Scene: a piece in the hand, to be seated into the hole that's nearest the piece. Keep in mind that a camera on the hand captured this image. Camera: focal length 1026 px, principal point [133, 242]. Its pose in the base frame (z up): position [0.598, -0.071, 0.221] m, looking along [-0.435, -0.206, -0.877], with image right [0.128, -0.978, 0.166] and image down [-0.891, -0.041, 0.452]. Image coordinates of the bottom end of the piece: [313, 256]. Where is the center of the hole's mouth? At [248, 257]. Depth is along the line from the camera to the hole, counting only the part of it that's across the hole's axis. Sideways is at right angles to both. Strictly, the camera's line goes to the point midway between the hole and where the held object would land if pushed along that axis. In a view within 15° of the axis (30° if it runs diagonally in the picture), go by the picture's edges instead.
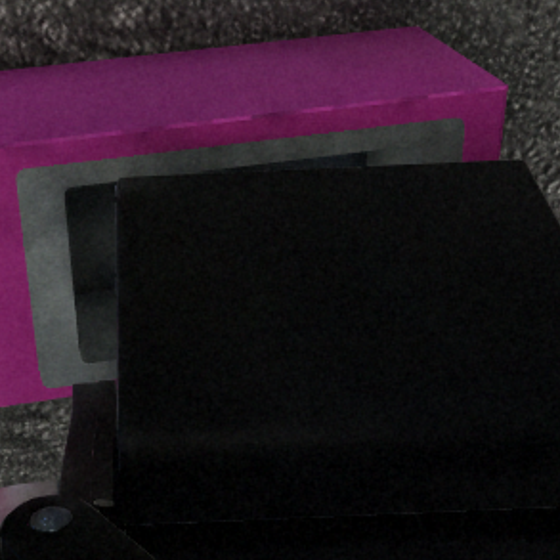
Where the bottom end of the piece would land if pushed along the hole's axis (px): [282, 211]
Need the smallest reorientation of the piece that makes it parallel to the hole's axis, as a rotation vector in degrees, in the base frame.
[7, 12, 0]
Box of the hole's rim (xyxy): [63, 144, 423, 364]
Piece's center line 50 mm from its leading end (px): [368, 474]
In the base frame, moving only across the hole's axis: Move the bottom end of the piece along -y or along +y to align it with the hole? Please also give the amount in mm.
+y, 5.3 mm
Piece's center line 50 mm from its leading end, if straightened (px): [427, 421]
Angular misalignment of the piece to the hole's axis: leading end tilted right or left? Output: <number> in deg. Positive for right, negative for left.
13
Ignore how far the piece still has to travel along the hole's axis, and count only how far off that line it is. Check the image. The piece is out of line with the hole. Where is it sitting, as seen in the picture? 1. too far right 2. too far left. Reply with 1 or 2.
1
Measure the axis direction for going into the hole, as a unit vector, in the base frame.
[0.00, 0.00, -1.00]
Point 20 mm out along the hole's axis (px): [276, 307]
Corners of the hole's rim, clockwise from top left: [63, 188], [423, 144], [409, 317], [80, 364]
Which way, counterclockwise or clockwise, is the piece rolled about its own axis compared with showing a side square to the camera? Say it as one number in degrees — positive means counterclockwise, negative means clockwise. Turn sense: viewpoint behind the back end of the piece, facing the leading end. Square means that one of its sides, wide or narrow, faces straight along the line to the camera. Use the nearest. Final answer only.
-15
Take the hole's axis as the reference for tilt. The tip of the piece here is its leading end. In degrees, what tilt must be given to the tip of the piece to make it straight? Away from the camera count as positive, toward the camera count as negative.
+6°
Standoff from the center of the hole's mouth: 19.0 mm
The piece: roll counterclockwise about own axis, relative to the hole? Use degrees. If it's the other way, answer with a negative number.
0
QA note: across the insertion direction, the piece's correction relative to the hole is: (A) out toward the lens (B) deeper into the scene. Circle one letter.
B
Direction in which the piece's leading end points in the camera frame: [-0.02, -0.62, 0.78]
